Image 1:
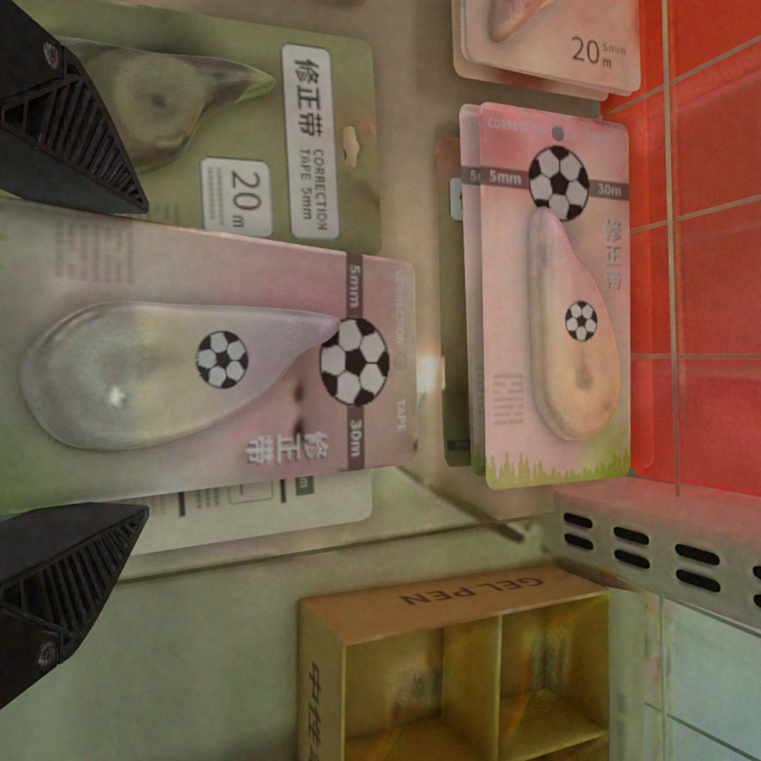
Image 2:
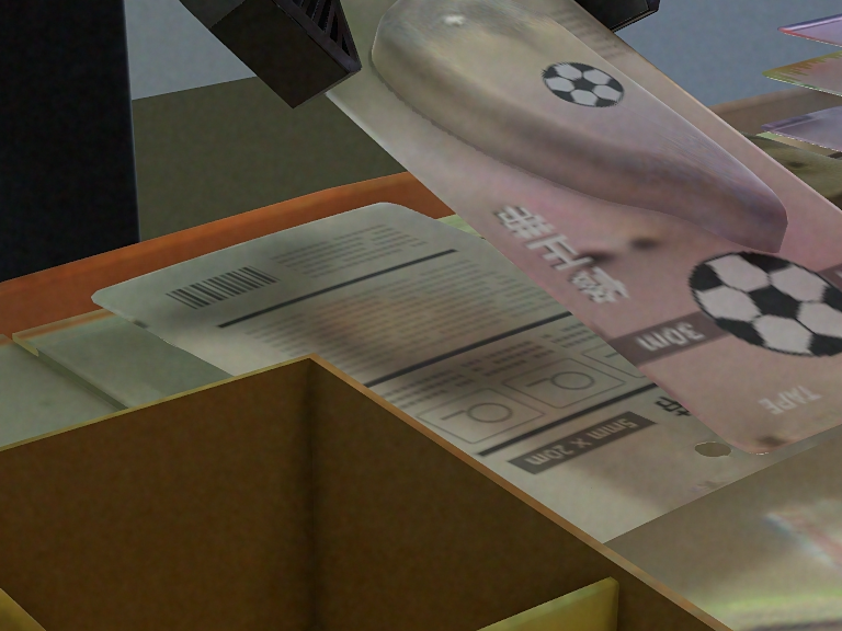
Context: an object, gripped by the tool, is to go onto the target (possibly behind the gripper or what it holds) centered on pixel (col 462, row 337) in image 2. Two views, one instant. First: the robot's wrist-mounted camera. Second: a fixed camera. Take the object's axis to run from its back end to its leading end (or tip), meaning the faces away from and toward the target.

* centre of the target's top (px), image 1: (162, 422)
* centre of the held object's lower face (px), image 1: (232, 360)
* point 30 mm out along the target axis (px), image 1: (172, 428)
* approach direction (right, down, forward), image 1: [-0.40, 0.00, 0.91]
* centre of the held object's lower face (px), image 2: (601, 169)
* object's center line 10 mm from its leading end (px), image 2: (613, 128)
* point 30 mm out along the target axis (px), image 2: (463, 204)
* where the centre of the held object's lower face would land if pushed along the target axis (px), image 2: (593, 338)
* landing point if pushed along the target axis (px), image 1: (211, 362)

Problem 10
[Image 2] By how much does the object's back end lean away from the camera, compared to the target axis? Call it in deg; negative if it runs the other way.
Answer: -15

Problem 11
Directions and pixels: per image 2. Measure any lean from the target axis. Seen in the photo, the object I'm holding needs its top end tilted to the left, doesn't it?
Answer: Yes

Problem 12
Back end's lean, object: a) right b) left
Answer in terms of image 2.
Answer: a
